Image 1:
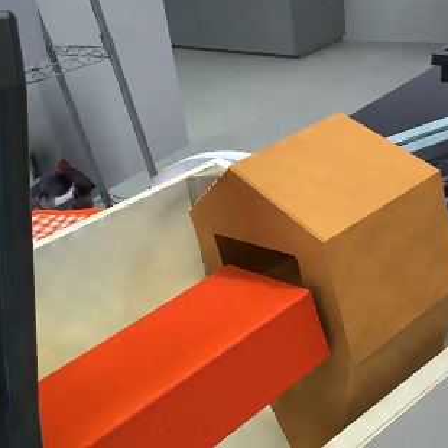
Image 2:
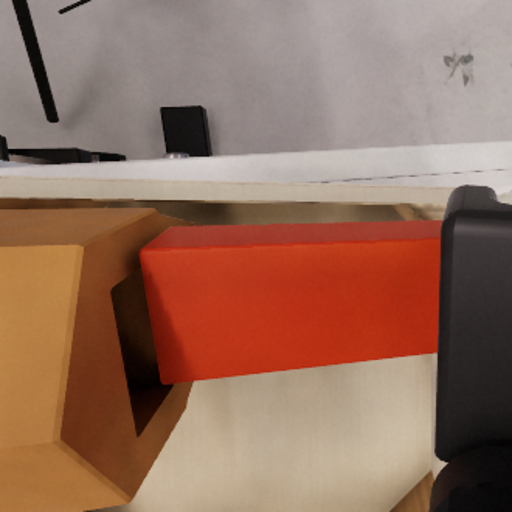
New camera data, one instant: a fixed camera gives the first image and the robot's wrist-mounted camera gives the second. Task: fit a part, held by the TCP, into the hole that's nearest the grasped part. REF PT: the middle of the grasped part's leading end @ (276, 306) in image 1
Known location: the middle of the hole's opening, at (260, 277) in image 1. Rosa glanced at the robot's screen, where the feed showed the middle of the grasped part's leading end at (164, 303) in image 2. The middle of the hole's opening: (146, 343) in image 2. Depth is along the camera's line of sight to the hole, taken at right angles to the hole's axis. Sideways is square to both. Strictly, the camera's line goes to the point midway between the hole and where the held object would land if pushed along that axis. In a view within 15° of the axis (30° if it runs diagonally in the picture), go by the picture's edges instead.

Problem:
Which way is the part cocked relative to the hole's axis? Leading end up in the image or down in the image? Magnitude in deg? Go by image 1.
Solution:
up, 1°

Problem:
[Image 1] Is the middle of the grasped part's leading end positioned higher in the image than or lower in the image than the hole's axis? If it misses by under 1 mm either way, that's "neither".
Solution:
lower

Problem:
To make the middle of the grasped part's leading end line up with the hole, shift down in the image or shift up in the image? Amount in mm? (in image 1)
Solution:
up, 7.0 mm

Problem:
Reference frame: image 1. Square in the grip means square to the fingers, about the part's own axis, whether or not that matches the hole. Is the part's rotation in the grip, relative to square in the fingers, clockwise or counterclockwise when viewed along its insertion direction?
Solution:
Clockwise

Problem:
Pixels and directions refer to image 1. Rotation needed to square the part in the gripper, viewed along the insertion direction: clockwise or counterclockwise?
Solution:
Counterclockwise

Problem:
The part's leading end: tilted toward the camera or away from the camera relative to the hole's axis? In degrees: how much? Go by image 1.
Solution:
toward, 1°

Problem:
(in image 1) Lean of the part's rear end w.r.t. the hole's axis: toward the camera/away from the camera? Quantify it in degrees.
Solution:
away, 1°

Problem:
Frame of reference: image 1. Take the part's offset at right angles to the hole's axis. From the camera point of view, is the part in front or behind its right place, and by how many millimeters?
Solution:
In front, 3.1 mm

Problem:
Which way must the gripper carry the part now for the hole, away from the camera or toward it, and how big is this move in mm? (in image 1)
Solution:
Away from the camera, 3.1 mm.

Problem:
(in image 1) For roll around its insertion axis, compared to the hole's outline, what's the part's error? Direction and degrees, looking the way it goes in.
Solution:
Counterclockwise 2°
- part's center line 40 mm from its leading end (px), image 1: (122, 411)
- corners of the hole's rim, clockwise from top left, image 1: (213, 233), (296, 256), (315, 330), (231, 294)
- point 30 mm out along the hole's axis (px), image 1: (151, 344)
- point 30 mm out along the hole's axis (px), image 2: (314, 329)
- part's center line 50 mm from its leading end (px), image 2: (417, 285)
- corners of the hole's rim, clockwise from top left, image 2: (109, 289), (154, 257), (174, 385), (137, 439)
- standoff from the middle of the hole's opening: 2.3 mm
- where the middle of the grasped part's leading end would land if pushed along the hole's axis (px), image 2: (150, 303)
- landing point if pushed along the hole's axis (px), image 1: (283, 301)

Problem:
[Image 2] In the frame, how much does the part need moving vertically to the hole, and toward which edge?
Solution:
7.6 mm, toward the bottom edge

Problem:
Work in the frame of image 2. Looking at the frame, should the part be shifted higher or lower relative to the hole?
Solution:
Lower
